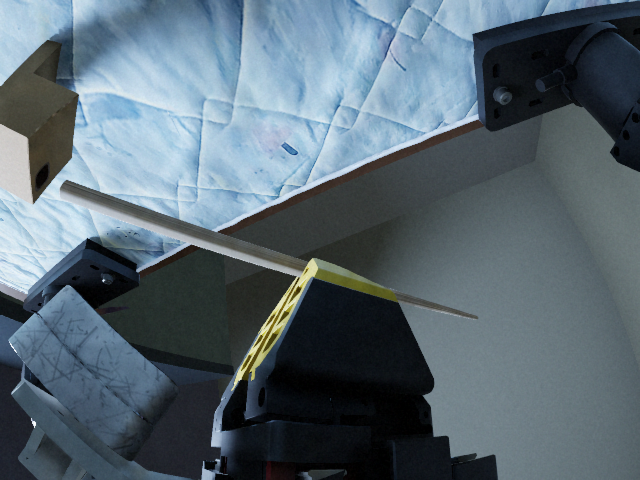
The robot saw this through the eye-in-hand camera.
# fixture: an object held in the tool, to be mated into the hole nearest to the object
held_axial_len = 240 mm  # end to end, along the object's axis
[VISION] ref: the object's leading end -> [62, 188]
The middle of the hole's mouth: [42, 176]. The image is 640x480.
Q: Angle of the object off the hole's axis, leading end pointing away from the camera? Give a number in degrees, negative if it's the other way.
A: 3

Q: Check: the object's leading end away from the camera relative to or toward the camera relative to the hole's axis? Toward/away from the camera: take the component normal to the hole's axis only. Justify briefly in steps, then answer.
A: Leading end at [62, 188], hole at [42, 176]
Gap along the axis ≈ 14.3 mm
Pushed straight in, it lands at [38, 176]
Its miss has a component of 4.1 px toward the camera
Scale that way ≈ 0.92 px/mm
Offset = 4.1 / 0.92 = 4.5 mm
So: toward

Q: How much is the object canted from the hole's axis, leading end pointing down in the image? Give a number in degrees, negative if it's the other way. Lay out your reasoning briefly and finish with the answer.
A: Leading end at [62, 188]
50 mm back along its center line: [165, 225]
If it were straight, that would be at [162, 236]
The difference has a component of 11.6 px up in the image
At about 2.43 px/mm, that's 11.6 / 2.43 = 4.8 mm
Its tail end leans asin(4.8 / 50) = 6° that way, so its leading end points down in the image
So: 6
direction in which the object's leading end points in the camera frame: [-0.88, -0.30, -0.37]
